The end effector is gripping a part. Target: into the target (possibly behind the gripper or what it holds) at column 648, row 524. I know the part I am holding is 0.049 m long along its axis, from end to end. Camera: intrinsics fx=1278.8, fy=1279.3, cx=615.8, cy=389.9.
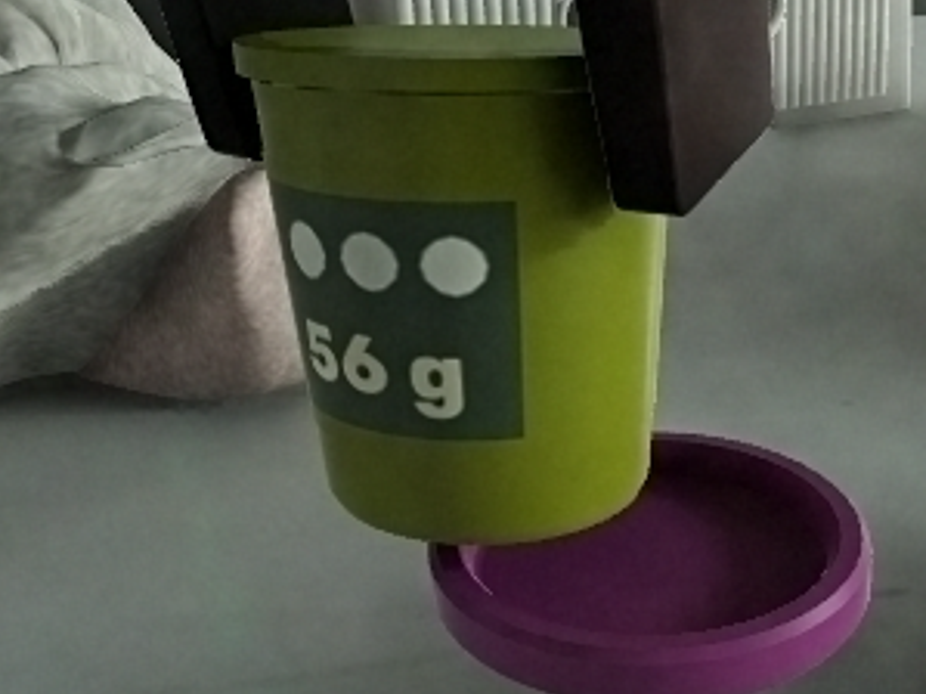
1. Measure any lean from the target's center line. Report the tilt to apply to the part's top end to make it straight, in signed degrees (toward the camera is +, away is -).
+4°
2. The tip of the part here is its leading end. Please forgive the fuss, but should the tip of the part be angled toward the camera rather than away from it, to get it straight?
No
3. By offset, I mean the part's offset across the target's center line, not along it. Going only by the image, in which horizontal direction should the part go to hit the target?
Rightward
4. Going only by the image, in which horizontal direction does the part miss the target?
Leftward
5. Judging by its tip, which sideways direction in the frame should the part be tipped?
Right
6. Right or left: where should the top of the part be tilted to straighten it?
left
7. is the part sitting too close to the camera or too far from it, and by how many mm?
too far from the camera, 6.3 mm
